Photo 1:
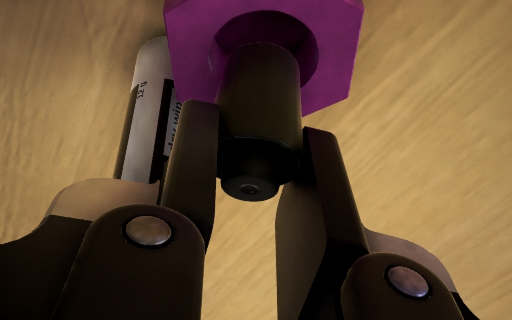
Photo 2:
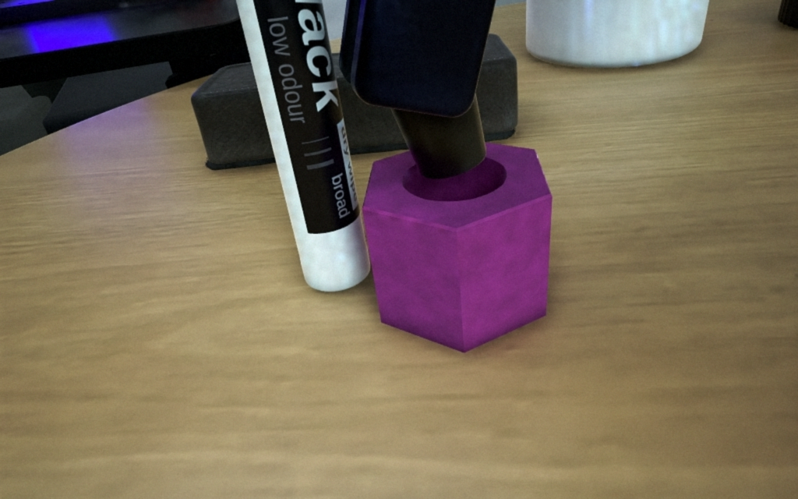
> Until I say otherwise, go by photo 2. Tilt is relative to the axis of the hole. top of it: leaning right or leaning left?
left
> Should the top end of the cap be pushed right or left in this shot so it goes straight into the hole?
Right.
